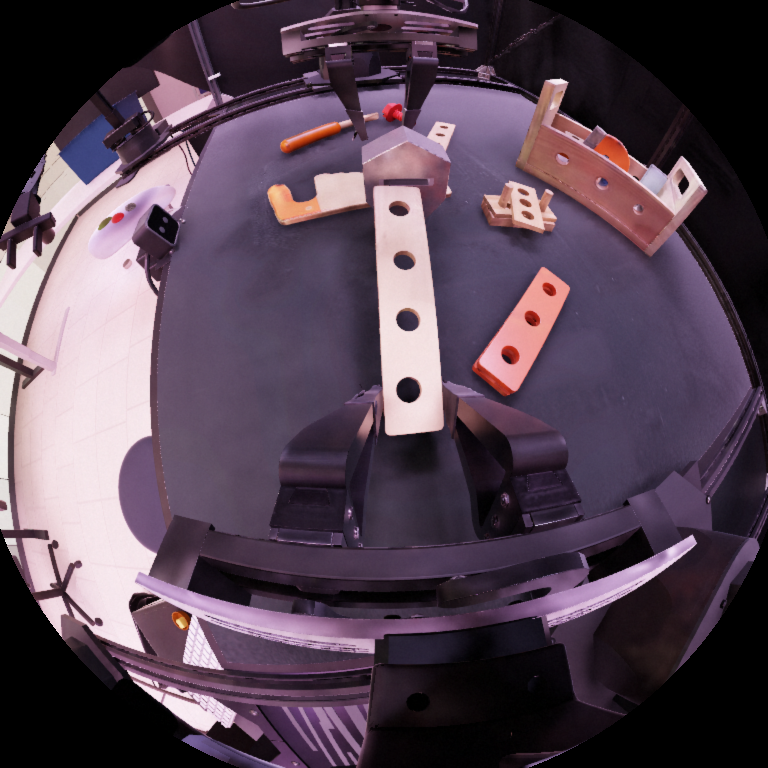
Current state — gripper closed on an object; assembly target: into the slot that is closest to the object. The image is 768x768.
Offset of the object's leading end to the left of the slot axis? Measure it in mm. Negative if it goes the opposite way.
7
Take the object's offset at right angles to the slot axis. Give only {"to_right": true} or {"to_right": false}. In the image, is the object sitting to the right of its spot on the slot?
{"to_right": false}
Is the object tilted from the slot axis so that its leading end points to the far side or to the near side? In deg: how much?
Near side, 12 degrees
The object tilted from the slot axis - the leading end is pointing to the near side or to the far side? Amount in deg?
Near side, 12 degrees
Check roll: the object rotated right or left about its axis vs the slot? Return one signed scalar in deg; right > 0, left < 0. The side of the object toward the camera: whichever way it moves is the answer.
5
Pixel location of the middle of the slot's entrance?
(406, 181)
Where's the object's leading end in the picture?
(396, 188)
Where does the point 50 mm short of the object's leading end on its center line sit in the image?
(402, 250)
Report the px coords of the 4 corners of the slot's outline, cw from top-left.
(383, 179), (429, 178), (429, 184), (383, 185)
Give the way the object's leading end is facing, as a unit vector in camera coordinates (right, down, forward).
[-0.05, -1.00, 0.08]
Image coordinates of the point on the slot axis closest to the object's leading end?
(407, 186)
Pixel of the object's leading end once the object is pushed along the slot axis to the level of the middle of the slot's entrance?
(395, 183)
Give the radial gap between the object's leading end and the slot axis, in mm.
7 mm
